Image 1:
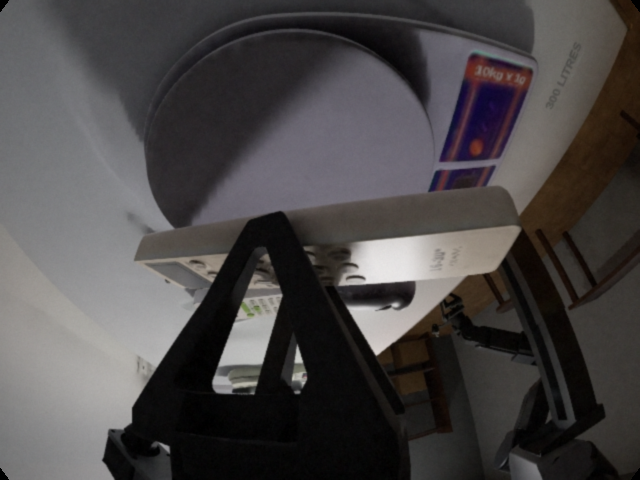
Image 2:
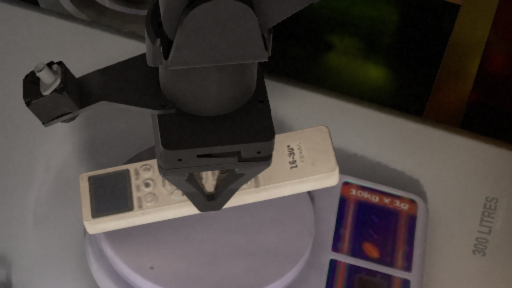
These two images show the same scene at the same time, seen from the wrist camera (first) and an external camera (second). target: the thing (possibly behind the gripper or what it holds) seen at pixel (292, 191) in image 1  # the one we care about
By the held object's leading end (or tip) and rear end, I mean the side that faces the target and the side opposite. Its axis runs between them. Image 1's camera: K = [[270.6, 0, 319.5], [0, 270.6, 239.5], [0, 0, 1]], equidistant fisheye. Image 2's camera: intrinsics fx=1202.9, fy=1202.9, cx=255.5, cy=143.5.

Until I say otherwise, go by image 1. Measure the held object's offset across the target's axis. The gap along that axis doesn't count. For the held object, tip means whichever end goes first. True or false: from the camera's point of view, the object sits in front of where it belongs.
False
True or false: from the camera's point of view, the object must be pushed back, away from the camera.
False
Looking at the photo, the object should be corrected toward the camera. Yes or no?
Yes
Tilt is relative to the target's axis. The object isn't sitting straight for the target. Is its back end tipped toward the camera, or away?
Away
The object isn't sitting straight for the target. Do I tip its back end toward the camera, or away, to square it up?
Toward
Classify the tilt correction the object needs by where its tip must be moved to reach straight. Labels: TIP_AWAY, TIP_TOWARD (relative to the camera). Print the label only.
TIP_AWAY
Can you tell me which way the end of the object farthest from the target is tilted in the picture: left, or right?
Left
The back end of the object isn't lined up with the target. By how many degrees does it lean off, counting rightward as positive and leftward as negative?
-10°
